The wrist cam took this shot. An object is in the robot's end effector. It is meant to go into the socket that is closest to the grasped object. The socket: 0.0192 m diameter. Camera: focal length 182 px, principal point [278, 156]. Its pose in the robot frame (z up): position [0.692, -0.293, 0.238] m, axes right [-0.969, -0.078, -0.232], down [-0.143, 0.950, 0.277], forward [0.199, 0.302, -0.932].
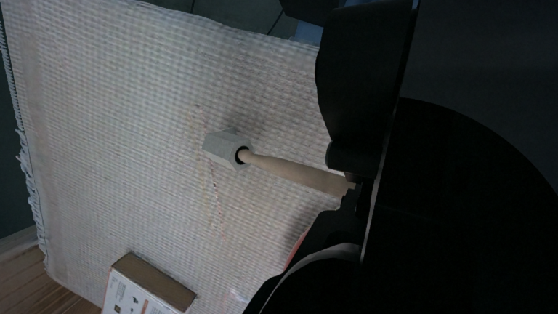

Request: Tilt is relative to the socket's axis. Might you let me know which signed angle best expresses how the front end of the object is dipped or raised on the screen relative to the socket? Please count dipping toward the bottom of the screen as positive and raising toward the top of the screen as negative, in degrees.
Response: +2°

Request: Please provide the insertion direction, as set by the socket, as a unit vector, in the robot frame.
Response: [0.89, 0.00, -0.45]

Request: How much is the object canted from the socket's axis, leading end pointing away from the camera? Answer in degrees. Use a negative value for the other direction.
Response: -1

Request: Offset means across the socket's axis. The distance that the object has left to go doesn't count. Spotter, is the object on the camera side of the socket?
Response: Yes

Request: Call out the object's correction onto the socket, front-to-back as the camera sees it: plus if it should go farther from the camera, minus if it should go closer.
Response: +5.5 mm

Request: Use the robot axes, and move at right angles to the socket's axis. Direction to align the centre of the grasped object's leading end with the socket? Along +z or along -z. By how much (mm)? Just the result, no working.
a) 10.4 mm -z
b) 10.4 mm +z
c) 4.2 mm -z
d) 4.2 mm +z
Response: c

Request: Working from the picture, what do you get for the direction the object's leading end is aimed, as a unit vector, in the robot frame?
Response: [0.90, 0.02, -0.43]

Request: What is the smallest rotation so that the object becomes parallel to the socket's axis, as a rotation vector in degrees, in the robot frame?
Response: [-1, 1, -1]
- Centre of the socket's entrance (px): [242, 155]
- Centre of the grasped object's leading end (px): [239, 153]
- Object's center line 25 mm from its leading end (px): [256, 159]
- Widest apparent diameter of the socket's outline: 18 px
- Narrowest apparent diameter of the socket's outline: 13 px
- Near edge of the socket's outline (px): [236, 152]
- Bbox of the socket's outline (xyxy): [235, 146, 249, 164]
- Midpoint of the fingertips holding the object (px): [374, 204]
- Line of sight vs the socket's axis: 43°
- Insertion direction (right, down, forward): [-0.76, -0.25, 0.60]
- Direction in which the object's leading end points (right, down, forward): [-0.78, -0.23, 0.58]
